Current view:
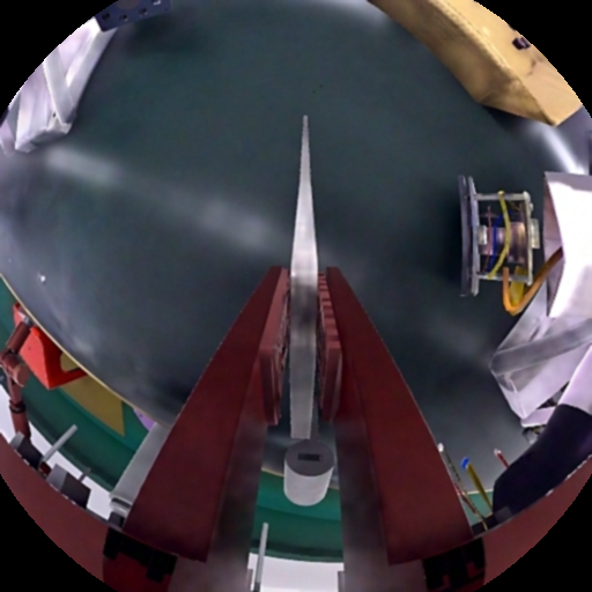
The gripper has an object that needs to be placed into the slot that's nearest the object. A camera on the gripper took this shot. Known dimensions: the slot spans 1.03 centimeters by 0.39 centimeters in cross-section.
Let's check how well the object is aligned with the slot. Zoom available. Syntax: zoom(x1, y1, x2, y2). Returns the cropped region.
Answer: zoom(240, 350, 360, 470)
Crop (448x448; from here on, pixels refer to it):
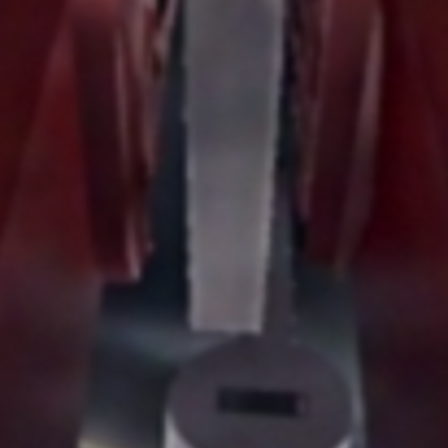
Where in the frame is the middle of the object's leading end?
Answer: (226, 325)
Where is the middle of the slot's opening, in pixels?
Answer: (262, 402)
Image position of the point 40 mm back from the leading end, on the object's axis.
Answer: (236, 58)
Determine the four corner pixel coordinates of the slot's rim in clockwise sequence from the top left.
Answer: (222, 388), (302, 393), (302, 416), (220, 410)
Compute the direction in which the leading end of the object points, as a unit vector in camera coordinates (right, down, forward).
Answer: [-0.02, 0.96, 0.28]
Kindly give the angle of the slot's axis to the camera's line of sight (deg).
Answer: 37.1 deg
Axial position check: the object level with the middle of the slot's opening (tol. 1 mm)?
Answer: no
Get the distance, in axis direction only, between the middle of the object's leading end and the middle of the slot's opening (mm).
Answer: 12.6 mm
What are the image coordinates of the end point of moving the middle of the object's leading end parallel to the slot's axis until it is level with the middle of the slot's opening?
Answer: (220, 385)
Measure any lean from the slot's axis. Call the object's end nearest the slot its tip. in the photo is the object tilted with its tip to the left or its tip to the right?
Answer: right
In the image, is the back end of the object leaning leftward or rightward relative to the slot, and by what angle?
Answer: Leftward, 1.6°
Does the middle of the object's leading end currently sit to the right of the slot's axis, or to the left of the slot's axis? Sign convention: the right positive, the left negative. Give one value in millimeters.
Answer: -5.6
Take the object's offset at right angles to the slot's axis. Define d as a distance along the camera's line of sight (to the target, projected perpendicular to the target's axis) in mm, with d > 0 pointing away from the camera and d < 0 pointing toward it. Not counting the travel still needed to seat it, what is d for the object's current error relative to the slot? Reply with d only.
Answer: 2.2
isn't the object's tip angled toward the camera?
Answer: no
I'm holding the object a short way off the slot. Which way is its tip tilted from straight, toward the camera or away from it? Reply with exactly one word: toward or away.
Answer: away
